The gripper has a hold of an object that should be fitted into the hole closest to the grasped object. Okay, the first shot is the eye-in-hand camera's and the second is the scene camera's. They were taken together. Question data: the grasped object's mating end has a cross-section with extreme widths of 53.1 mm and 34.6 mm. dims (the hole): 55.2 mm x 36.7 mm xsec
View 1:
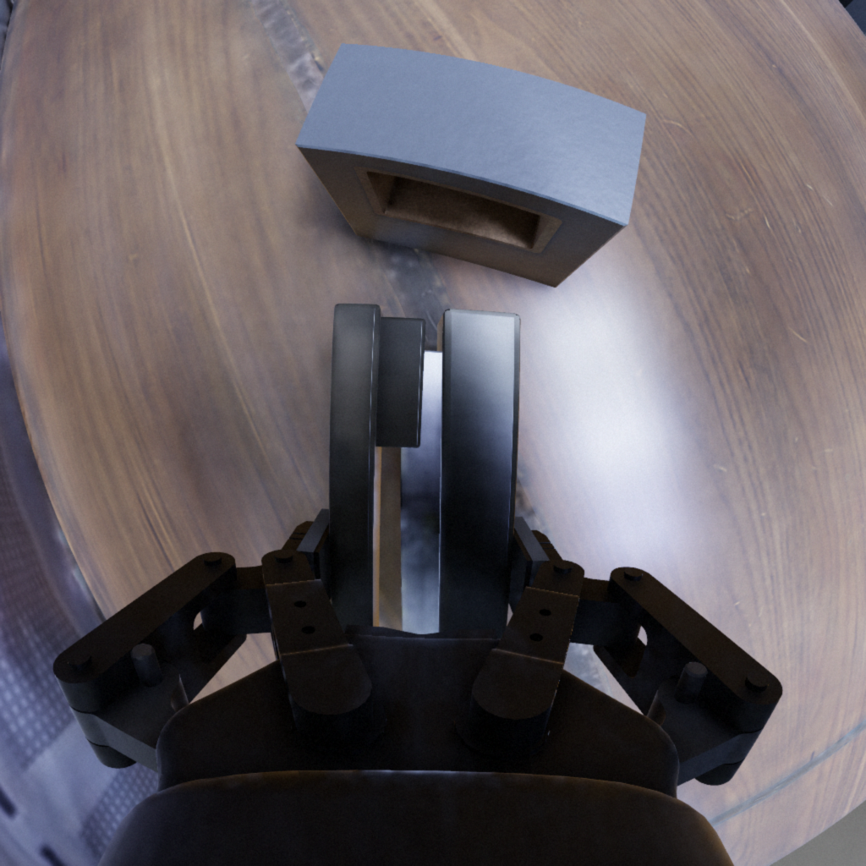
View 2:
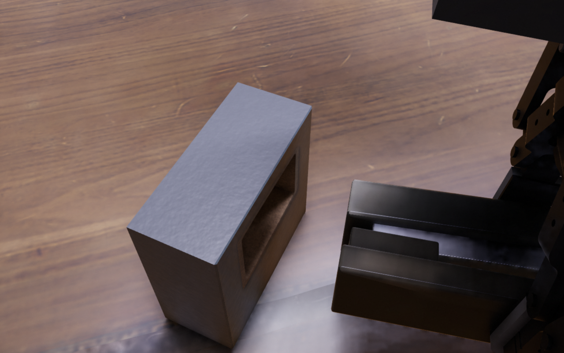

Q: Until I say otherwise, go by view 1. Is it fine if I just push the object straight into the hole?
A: No. Swing the object's rear end 13° left, pivoting on its leading end. Turn it 5° counterclockwise, as seen from its rear end. Then push it straight in.
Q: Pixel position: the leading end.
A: (427, 314)
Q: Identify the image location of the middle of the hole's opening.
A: (457, 212)
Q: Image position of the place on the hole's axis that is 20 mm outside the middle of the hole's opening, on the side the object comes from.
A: (440, 268)
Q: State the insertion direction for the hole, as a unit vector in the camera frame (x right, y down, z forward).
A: [0.27, -0.96, -0.12]
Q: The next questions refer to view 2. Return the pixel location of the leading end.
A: (342, 241)
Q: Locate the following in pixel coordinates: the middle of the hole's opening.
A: (271, 214)
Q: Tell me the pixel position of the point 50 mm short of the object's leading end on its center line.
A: (455, 262)
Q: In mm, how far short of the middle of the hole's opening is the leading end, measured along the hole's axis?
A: 35.5 mm
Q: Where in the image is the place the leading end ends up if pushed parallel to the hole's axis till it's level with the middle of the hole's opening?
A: (271, 214)
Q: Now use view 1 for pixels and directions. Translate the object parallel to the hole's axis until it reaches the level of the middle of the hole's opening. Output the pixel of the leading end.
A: (457, 211)
